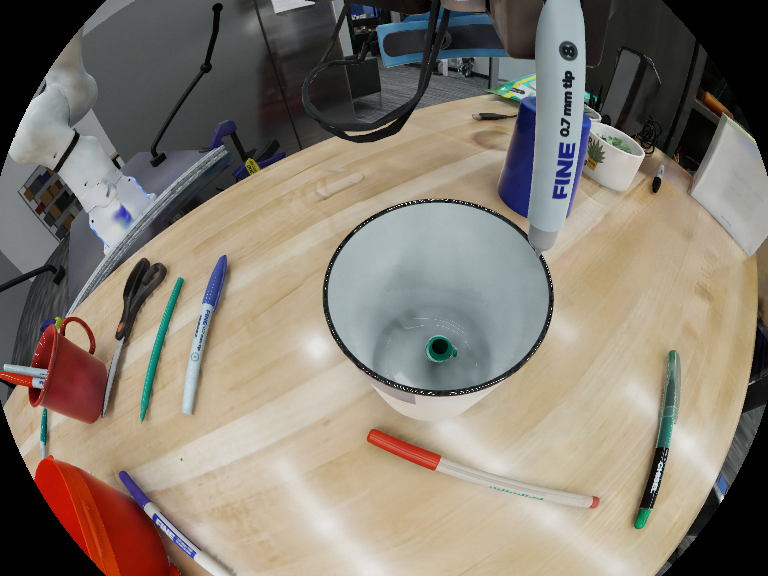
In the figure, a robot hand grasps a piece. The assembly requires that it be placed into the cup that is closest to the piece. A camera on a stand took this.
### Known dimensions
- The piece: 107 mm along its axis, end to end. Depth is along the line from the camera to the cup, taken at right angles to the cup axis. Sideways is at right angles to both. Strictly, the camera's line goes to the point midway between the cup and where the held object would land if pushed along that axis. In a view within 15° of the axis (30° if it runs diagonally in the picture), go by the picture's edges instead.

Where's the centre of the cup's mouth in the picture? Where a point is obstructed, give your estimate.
[440, 274]
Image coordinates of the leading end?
[537, 256]
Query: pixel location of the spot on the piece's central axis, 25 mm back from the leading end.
[551, 187]
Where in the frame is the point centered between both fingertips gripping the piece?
[561, 24]
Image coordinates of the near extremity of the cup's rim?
[390, 381]
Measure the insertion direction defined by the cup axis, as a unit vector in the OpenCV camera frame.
[0.12, 0.55, 0.83]
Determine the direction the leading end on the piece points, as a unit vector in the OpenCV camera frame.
[0.23, 0.61, 0.76]
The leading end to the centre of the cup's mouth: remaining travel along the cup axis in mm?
5.2 mm
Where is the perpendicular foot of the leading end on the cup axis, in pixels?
[441, 263]
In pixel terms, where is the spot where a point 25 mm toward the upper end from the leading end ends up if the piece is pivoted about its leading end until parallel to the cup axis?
[564, 192]
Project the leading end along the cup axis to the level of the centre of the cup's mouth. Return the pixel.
[532, 267]
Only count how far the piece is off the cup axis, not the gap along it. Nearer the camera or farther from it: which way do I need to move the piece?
Nearer the camera.
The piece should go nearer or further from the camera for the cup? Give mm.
Nearer, 13.9 mm.
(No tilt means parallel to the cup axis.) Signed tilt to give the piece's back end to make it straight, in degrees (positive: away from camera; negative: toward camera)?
-1.6°
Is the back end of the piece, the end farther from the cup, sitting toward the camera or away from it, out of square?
Away from it
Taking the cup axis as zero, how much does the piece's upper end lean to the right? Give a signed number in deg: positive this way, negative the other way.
-7.9
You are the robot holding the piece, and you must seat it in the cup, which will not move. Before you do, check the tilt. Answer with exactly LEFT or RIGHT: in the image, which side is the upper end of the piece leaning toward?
LEFT
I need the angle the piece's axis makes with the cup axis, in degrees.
8.1°
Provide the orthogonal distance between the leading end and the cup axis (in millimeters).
30.6 mm
